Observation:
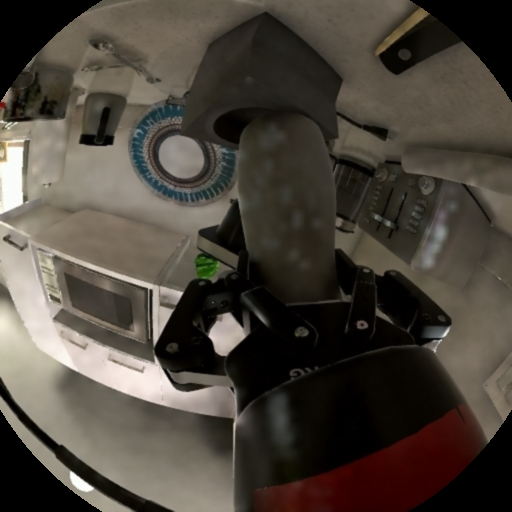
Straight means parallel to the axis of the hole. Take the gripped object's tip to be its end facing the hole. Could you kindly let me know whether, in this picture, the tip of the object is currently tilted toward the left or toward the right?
The tip is tilted toward the left.
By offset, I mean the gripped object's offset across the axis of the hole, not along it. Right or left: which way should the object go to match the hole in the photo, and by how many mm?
Left, 25 mm
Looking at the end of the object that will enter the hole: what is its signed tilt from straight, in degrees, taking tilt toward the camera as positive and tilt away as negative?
-14.1°
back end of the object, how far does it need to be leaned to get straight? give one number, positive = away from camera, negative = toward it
+14.1°
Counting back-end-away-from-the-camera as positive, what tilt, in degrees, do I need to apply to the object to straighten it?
14.1 degrees
